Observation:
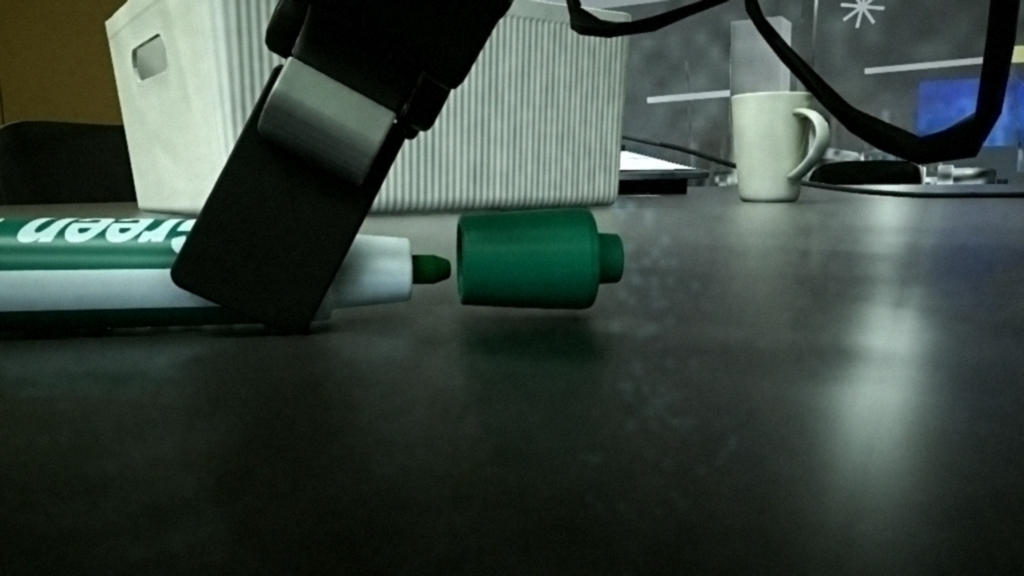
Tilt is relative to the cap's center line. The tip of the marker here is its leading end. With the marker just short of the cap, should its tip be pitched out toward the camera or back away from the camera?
Out toward the camera

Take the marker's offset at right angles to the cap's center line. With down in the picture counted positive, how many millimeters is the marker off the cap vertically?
1.6 mm

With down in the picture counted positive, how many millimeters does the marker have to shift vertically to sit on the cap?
-1.6 mm
